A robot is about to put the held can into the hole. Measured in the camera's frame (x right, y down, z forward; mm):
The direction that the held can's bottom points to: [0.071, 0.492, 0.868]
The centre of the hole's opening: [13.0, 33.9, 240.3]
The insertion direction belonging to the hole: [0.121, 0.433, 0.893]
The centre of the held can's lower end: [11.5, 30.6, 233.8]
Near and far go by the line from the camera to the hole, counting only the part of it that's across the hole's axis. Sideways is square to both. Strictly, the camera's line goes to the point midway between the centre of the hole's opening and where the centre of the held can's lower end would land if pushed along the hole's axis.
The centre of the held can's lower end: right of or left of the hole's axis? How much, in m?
left, 0.0006 m
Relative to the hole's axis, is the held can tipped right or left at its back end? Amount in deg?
right, 4°
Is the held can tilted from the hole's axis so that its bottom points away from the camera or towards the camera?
towards
